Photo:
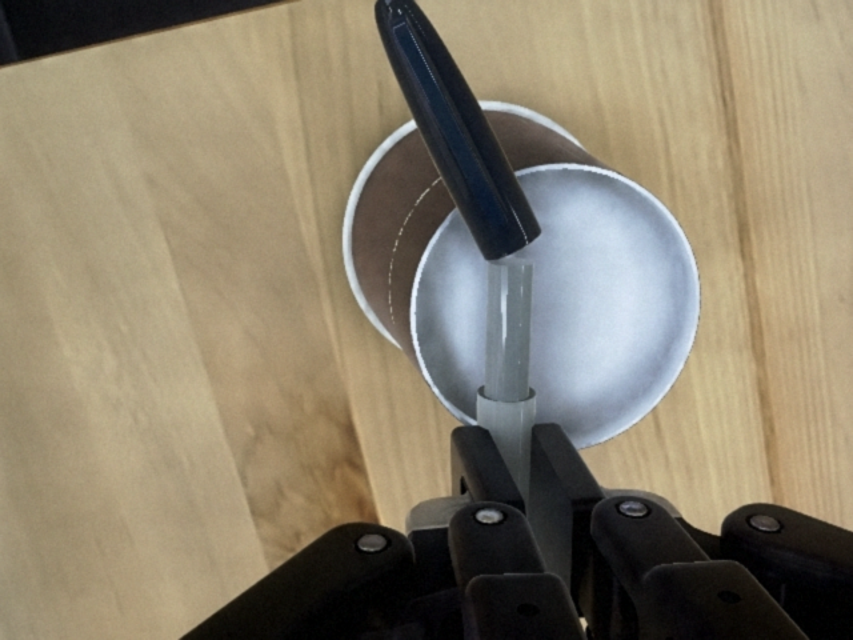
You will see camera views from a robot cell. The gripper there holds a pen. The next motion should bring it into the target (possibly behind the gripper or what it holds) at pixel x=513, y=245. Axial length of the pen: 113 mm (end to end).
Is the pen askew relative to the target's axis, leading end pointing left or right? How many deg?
28° right

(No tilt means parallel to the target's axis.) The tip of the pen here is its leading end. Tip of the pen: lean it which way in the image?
Left
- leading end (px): (510, 261)
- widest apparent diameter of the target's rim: 54 px
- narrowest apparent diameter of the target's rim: 12 px
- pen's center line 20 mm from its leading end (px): (507, 360)
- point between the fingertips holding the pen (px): (503, 468)
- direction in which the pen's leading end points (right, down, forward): [0.01, -0.97, -0.25]
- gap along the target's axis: 2.6 mm
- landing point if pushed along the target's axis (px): (504, 249)
